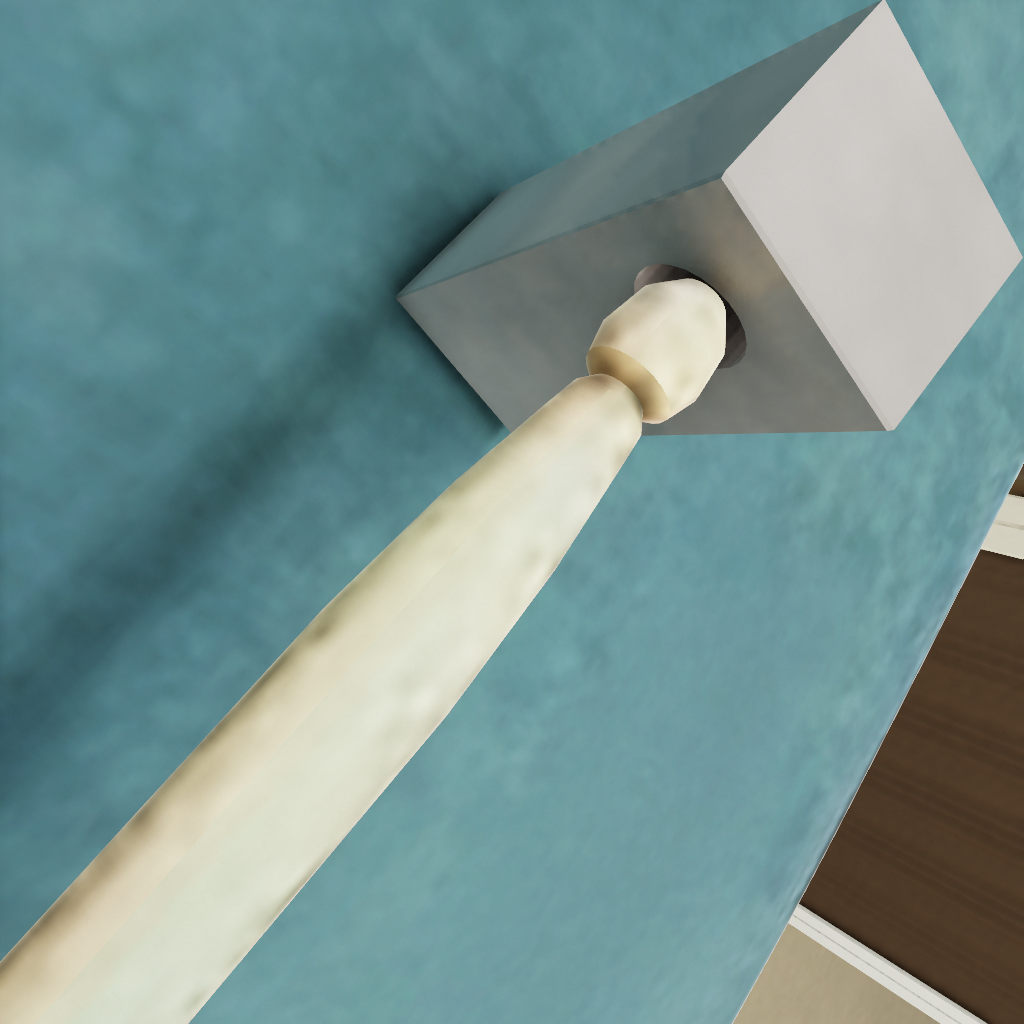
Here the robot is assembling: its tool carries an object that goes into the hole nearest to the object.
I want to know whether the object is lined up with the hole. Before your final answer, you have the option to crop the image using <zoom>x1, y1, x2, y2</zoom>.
<zoom>410, 70, 1000, 660</zoom>
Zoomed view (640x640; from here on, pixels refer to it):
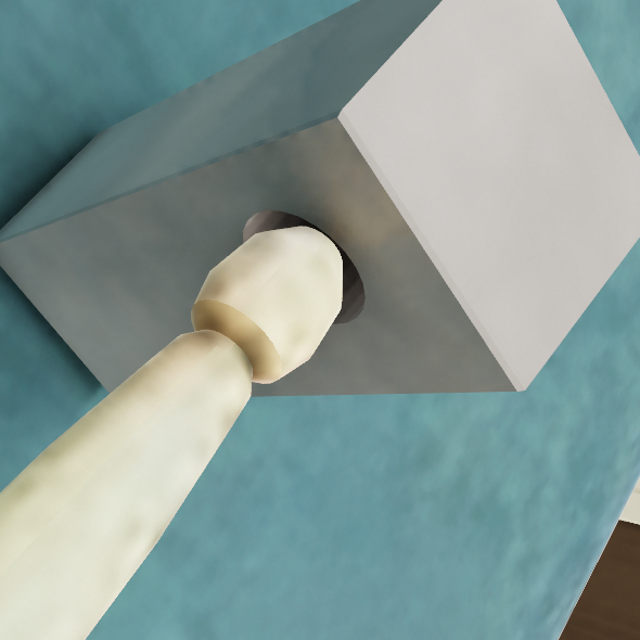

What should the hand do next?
Shift the object 9 mm away from the viewer. Then guide it straight in.
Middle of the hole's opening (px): (302, 269)
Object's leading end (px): (323, 241)
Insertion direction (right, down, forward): [0.63, -0.72, 0.29]
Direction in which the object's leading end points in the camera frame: [0.63, -0.72, 0.30]
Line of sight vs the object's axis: 56°
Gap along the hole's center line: 1 mm
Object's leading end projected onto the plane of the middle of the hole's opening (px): (329, 235)
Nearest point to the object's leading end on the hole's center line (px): (296, 275)
